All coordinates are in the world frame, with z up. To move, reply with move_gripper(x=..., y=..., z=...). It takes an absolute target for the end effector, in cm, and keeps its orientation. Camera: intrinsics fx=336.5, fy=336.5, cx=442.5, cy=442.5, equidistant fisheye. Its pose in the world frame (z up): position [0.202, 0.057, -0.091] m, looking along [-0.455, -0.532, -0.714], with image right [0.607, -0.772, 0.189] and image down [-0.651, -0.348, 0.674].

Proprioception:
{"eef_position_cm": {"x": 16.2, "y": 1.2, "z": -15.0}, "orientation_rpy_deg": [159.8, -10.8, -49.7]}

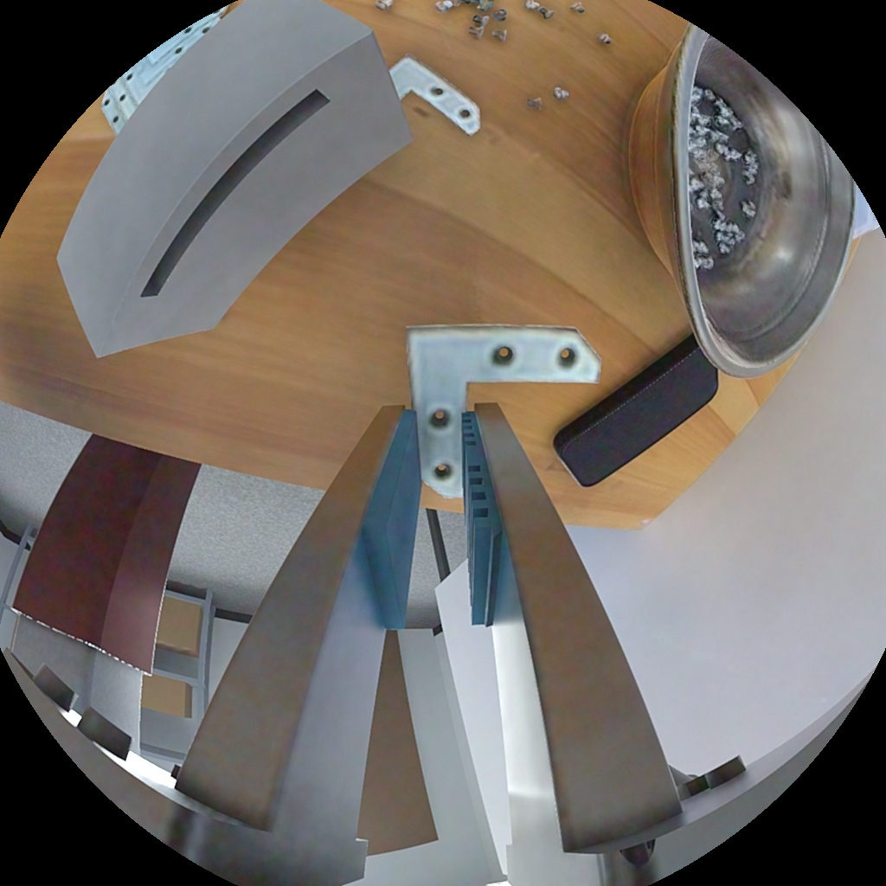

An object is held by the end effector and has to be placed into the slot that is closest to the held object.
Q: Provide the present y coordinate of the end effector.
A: 1.2
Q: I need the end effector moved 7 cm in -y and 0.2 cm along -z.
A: move_gripper(x=16.2, y=-5.8, z=-15.2)
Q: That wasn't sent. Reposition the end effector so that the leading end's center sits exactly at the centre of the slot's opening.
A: move_gripper(x=16.9, y=6.1, z=-14.7)
